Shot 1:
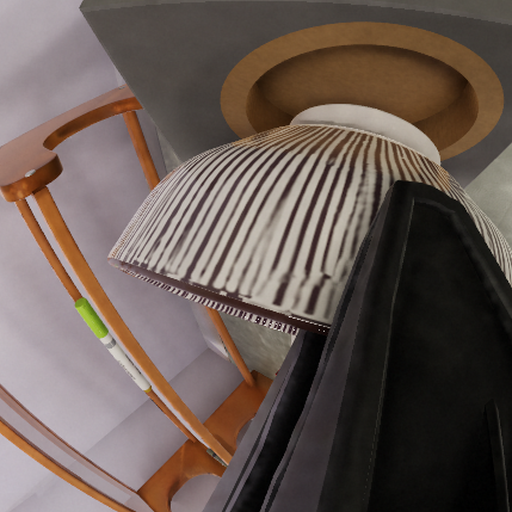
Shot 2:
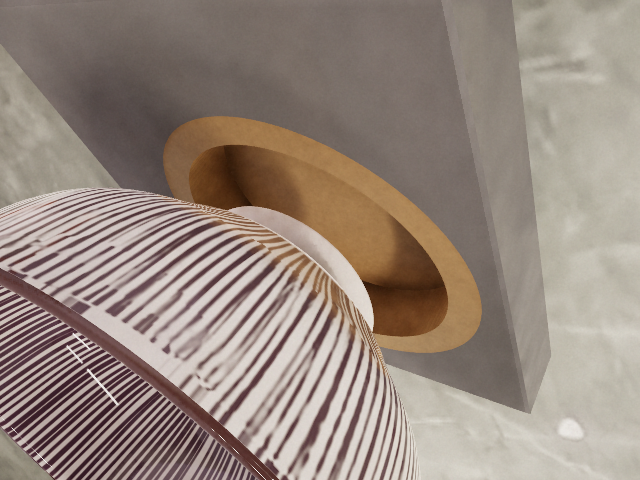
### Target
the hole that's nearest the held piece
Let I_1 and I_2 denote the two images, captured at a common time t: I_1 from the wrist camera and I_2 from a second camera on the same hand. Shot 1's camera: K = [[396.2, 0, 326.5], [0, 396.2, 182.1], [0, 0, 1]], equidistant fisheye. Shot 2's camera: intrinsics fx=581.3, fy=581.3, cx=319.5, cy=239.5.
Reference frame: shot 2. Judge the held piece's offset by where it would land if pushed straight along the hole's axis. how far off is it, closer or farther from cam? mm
farther, 1.1 mm
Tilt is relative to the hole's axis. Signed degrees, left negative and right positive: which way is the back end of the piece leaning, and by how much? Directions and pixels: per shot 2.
-6°
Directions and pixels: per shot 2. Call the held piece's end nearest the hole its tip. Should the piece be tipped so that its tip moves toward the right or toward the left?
Its tip should move toward the left.
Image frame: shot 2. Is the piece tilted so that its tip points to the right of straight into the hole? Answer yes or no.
yes
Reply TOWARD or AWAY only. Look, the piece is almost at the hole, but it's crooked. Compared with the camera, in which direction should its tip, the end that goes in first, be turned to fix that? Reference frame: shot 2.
TOWARD
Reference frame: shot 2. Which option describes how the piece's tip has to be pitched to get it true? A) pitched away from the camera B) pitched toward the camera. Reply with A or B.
B
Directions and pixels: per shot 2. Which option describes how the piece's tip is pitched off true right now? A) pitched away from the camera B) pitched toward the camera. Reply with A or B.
A
